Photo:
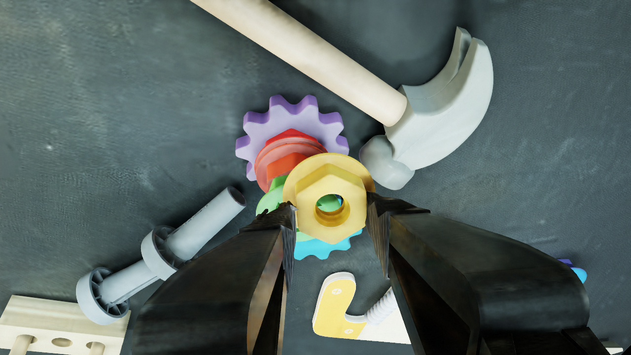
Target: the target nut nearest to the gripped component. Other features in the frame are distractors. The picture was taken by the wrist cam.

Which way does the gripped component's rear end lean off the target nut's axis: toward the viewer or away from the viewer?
Toward
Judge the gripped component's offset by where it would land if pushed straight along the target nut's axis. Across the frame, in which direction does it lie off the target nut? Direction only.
right
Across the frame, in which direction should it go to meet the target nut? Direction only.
left
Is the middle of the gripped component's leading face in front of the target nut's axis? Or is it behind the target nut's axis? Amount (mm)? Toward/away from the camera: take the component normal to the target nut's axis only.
In front, 15.4 mm
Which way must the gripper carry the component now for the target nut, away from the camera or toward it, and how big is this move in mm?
Away from the camera, 15.4 mm.
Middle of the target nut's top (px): [298, 215]
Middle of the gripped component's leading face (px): [328, 195]
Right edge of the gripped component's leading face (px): [374, 189]
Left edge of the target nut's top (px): [256, 220]
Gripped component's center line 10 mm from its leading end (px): [331, 207]
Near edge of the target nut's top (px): [293, 184]
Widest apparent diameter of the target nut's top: 85 px
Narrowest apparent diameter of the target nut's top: 59 px
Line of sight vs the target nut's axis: 47°
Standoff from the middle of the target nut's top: 6.6 mm
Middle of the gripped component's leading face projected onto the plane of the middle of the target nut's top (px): [326, 183]
